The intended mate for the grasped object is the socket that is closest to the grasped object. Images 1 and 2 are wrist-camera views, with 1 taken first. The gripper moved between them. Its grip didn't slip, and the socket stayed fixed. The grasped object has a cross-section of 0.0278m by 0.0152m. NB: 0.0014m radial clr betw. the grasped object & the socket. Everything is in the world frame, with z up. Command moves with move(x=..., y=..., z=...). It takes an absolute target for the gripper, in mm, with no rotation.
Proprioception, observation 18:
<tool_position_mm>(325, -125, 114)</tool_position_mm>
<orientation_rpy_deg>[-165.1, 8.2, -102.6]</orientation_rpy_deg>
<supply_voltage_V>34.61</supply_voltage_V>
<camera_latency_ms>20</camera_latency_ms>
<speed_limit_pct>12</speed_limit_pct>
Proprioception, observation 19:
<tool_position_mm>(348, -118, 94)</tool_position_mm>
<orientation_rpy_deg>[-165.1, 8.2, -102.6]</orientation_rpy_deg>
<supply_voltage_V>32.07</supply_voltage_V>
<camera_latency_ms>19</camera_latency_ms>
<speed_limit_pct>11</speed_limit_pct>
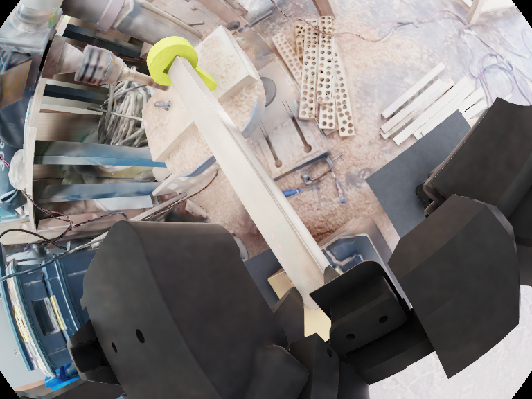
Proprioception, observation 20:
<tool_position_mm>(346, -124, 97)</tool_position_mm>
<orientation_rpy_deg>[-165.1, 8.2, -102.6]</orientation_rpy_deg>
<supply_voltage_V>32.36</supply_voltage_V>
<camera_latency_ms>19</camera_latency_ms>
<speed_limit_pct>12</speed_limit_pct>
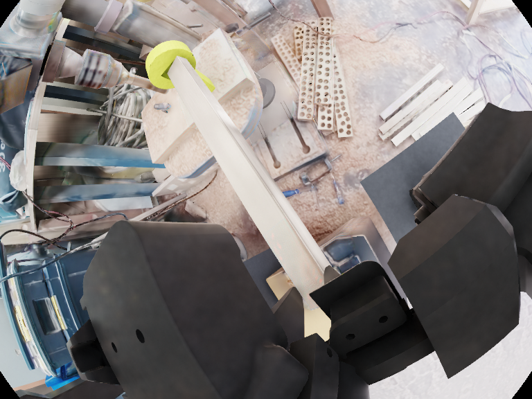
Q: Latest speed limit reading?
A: 12%

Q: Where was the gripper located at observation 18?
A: (325, -125, 114)

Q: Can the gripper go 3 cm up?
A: move(x=346, y=-124, z=127)
